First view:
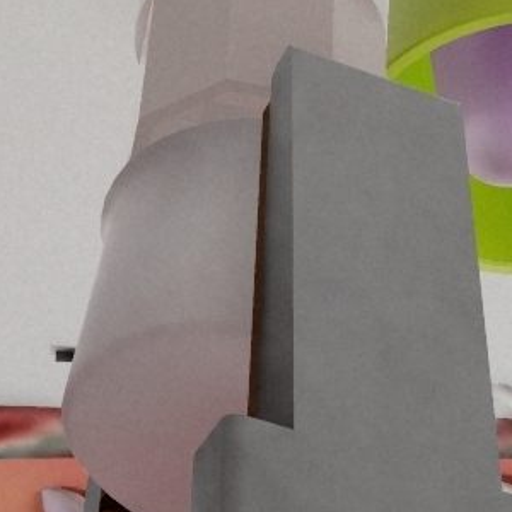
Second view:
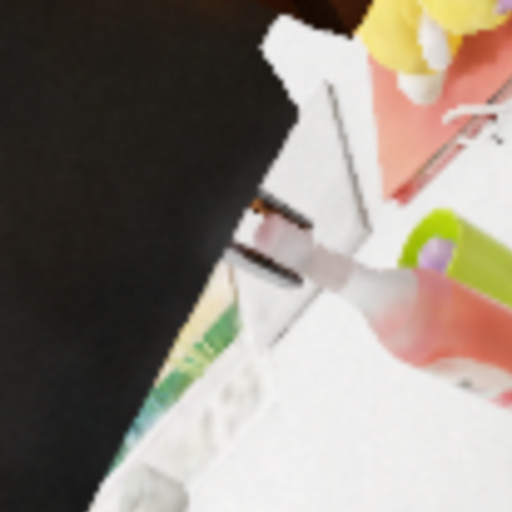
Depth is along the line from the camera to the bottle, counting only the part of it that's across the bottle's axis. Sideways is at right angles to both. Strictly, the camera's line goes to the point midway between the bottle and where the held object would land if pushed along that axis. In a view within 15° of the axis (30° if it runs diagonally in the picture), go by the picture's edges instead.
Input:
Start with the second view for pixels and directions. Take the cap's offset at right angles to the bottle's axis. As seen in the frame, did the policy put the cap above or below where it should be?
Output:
Below

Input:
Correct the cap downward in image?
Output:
No

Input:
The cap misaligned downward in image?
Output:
Yes

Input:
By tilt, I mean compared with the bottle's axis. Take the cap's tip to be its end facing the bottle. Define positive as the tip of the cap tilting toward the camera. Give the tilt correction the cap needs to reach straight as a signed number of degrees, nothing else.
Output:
5

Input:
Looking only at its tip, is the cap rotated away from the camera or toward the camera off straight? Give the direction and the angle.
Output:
Away from the camera, 5°

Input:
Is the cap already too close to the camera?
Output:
No

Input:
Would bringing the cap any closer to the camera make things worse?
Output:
No

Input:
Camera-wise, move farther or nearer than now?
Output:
Nearer

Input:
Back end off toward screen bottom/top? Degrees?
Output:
Toward screen top, 2°

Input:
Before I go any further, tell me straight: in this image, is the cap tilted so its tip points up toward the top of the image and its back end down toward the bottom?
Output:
No

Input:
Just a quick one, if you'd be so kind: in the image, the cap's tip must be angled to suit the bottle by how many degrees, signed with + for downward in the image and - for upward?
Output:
-2°
